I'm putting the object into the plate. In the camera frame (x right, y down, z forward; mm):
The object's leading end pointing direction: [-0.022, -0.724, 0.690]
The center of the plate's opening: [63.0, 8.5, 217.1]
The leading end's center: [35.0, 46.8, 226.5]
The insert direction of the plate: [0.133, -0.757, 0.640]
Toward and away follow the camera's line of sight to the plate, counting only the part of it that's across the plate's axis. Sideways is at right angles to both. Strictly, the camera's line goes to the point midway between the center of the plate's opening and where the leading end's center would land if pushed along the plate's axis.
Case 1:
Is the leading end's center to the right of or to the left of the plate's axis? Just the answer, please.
Left

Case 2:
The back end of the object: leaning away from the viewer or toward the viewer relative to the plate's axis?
Toward

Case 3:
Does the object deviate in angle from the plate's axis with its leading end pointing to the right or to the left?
Left

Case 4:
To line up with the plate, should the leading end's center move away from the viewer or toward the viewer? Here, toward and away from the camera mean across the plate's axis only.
Toward
